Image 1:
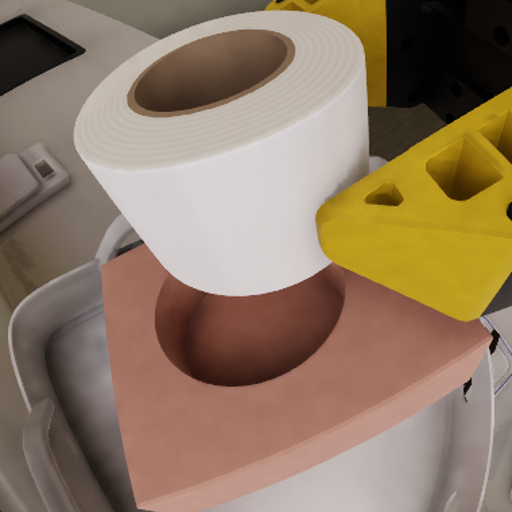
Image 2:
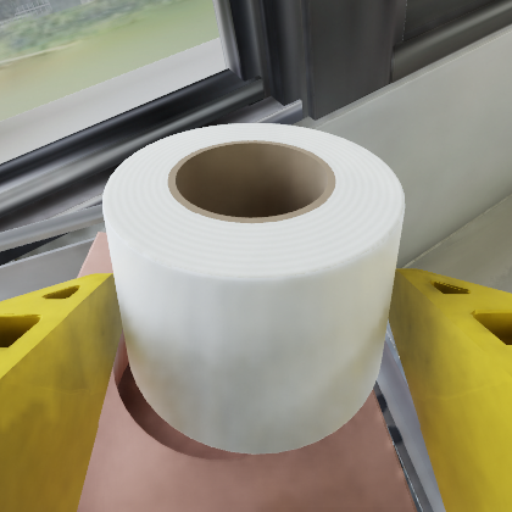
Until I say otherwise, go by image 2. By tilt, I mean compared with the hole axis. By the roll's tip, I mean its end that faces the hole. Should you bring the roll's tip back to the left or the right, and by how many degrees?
The left, 7°

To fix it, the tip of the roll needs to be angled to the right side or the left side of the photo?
It needs to be angled to the left side.

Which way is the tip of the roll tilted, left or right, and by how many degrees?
Right, 7 degrees

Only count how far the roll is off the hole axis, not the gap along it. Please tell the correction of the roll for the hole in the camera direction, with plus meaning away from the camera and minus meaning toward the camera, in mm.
+13.3 mm

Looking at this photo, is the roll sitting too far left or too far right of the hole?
It's sitting too far right.

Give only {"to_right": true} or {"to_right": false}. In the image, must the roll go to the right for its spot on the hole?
{"to_right": false}
